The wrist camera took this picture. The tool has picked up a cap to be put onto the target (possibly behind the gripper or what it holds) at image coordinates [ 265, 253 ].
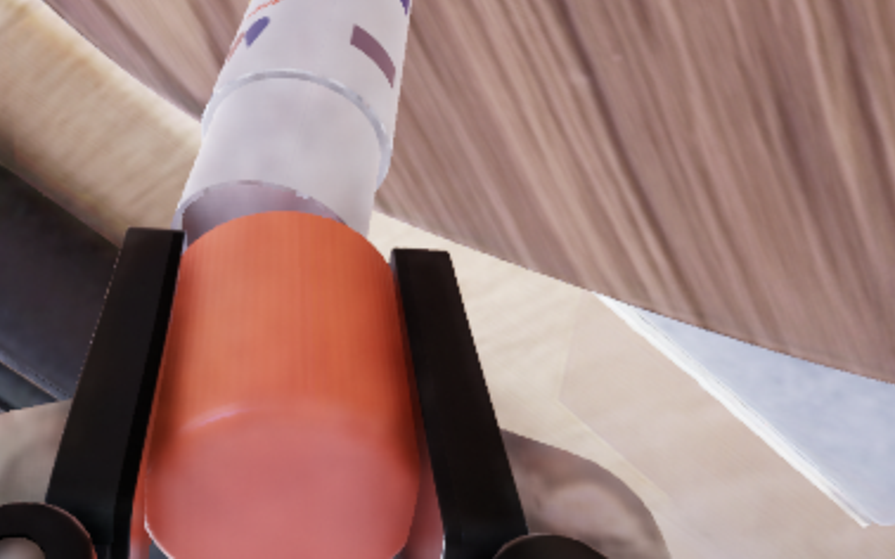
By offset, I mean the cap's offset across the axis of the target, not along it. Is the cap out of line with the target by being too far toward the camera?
No

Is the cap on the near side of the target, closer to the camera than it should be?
No

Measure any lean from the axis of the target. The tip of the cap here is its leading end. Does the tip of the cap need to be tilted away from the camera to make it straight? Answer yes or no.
no

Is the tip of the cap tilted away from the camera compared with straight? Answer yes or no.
yes

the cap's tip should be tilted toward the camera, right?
yes

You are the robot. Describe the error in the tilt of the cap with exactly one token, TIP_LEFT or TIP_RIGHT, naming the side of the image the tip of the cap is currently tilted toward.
TIP_LEFT

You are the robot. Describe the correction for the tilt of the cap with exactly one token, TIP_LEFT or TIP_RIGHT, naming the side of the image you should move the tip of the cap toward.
TIP_RIGHT

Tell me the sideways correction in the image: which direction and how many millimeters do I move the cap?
Left, 3.4 mm
